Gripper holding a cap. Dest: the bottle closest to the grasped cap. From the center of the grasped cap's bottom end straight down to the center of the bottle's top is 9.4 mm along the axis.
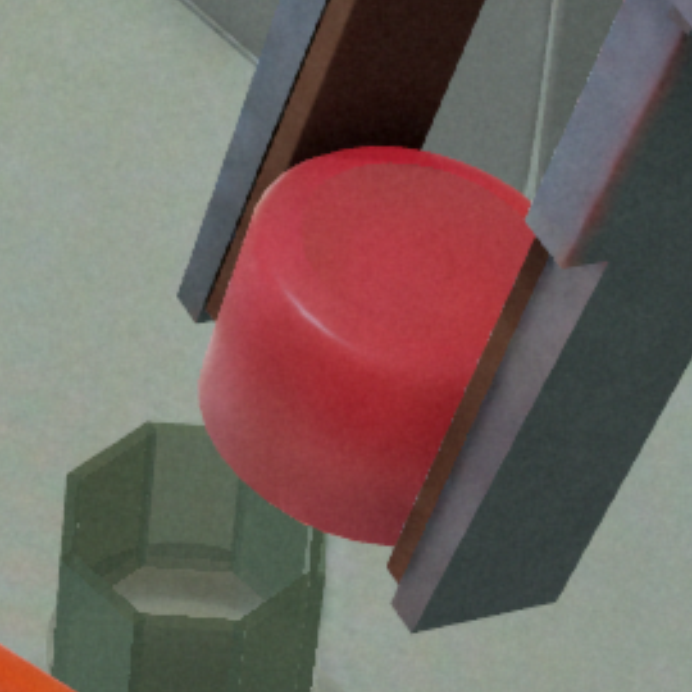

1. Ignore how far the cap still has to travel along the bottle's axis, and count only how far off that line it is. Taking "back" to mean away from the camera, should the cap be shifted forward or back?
forward
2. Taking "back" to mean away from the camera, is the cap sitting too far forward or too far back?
too far back
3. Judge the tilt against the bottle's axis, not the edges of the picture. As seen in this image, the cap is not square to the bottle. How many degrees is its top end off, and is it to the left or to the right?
9.7 degrees, to the right
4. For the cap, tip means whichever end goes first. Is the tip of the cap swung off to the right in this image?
No.
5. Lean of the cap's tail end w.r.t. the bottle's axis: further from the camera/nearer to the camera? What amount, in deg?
Further, 6.0°
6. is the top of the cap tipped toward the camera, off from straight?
no
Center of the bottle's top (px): (195, 525)
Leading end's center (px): (360, 435)
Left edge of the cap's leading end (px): (198, 395)
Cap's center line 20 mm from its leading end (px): (419, 277)
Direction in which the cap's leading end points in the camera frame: [-0.27, 0.75, 0.61]
